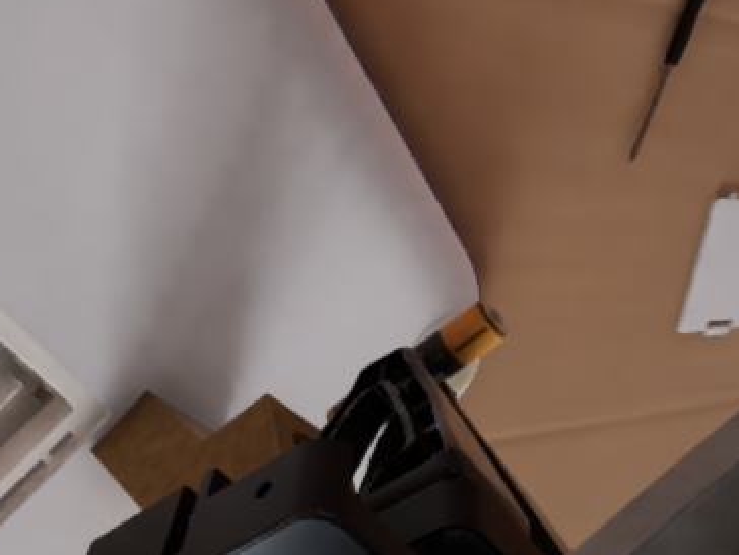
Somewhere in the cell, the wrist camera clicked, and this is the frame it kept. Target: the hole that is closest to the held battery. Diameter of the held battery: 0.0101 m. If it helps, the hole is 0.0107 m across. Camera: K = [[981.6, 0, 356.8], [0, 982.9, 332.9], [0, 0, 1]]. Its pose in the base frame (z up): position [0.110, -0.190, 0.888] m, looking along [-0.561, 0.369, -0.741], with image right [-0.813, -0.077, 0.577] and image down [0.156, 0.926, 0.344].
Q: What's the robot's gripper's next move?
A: Move the held battery 3 mm to the far side. Then push it straight in.
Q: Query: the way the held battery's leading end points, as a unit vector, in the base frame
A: [0.54, 0.70, -0.46]
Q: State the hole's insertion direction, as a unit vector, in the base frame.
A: [0.55, 0.70, -0.46]
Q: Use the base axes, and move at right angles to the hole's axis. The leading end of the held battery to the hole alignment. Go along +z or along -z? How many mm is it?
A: -z, 2 mm
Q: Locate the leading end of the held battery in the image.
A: (339, 428)
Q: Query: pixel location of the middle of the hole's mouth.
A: (308, 450)
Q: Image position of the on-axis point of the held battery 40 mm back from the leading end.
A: (480, 327)
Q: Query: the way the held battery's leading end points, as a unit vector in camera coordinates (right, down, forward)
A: [-0.76, 0.57, 0.30]
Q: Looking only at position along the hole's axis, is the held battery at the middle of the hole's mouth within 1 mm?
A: No
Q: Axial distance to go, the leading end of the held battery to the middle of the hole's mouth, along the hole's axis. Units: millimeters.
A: 11 mm
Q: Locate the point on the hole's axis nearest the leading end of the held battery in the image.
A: (342, 425)
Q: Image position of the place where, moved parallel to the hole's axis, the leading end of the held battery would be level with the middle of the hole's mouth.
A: (304, 454)
